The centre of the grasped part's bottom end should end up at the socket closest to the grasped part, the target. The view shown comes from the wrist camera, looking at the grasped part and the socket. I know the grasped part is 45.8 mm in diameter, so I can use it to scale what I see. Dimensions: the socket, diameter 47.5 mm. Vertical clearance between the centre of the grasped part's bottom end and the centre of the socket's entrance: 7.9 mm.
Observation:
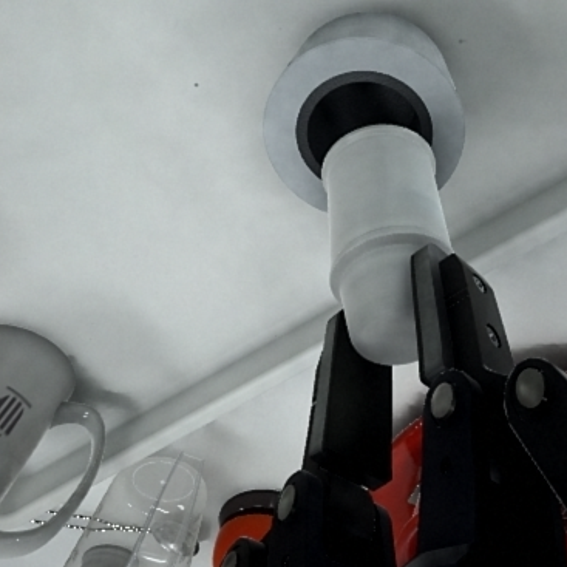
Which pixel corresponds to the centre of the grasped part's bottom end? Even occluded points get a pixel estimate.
(379, 170)
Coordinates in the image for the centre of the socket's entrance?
(364, 135)
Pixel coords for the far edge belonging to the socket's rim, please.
(360, 185)
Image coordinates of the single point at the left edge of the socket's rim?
(306, 131)
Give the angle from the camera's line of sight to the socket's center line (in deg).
27 degrees
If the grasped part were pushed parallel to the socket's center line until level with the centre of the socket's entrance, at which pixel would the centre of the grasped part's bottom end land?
(379, 160)
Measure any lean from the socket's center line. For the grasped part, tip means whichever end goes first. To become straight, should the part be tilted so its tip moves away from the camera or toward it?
It should be tilted so its tip moves away from the camera.
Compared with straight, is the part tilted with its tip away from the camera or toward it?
It's tilted with its tip toward the camera.
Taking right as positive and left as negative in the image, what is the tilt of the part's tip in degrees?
-8°
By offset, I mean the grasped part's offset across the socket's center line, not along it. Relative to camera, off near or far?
Far
